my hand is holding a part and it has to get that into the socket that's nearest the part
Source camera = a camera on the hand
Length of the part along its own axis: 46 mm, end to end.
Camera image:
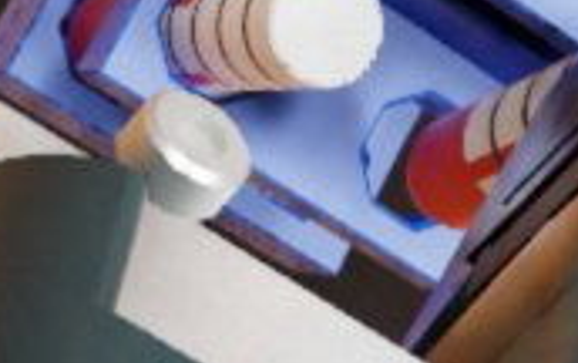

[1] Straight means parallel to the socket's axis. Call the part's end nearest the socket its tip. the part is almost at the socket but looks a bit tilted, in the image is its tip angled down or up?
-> its tip is angled down.
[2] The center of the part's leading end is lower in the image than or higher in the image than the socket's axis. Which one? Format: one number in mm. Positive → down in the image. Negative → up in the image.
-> 1.5
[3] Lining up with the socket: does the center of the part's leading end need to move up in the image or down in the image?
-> up
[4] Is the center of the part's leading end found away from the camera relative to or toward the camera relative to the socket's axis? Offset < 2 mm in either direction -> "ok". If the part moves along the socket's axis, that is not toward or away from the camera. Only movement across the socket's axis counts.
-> toward
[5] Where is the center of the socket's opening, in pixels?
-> [422, 160]
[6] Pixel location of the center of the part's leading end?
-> [444, 181]
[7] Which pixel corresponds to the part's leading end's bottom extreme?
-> [448, 231]
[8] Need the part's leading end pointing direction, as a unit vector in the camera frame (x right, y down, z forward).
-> [-0.48, 0.22, 0.85]
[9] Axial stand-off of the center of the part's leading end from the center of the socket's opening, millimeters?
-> 9.0 mm
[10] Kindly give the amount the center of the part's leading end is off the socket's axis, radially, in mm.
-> 3.0 mm
